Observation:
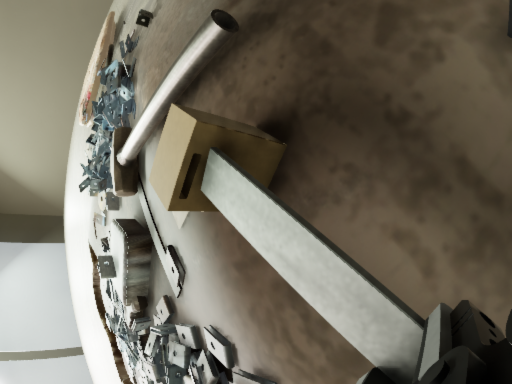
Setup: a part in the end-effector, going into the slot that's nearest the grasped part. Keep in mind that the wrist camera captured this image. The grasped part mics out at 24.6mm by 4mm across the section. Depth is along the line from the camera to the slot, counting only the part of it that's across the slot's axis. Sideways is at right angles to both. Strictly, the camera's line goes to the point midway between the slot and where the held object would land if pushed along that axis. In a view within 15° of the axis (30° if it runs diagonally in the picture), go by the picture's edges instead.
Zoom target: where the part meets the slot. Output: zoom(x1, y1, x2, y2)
zoom(150, 90, 360, 300)
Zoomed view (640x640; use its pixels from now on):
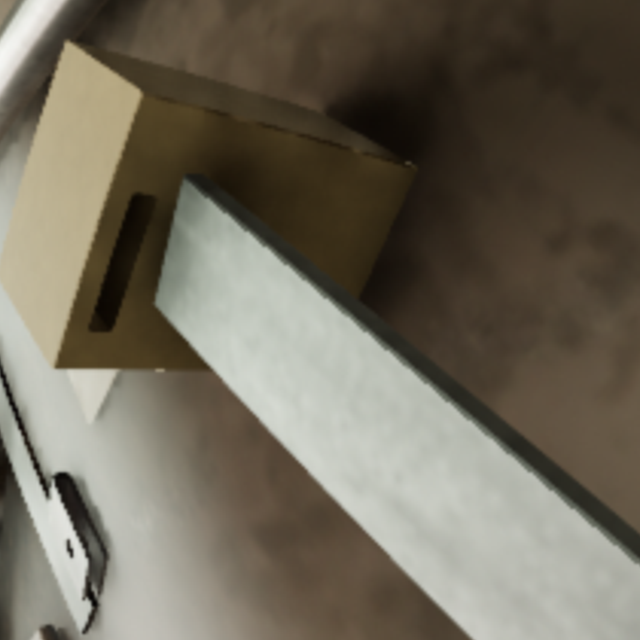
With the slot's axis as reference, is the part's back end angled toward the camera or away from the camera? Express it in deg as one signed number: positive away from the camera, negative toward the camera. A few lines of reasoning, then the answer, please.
If it were straight, the part would be seen about 39° from end-on
It's seen about 43° from end-on
Its back end leans 43 - 39 = 4° away from the camera, so its leading end points toward the camera
So: +4
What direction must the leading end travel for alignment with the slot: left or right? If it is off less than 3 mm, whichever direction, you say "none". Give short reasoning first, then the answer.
Leading end at (176, 240), slot at (121, 265)
Gap along the axis ≈ 1.2 mm
Pushed straight in, it lands at (173, 237)
Its miss has a component of 57.2 px right
Scale that way ≈ 6.1 px/mm
Offset = 57.2 / 6.1 = 9.4 mm
So: Left
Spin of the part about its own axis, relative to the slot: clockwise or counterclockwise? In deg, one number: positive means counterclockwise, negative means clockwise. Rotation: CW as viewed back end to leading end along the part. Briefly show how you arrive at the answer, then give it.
Across its leading end, its midline runs from (162, 303) to (193, 172)
Matched to the slot, that would run from (152, 303) to (203, 172)
So it's rolled about 10° counterclockwise
So: +10
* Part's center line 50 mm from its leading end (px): (376, 430)
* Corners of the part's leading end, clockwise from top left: (182, 172), (203, 171), (172, 302), (152, 304)
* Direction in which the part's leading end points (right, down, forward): [-0.61, -0.53, 0.58]
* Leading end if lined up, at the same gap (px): (124, 268)
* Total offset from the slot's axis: 9.9 mm
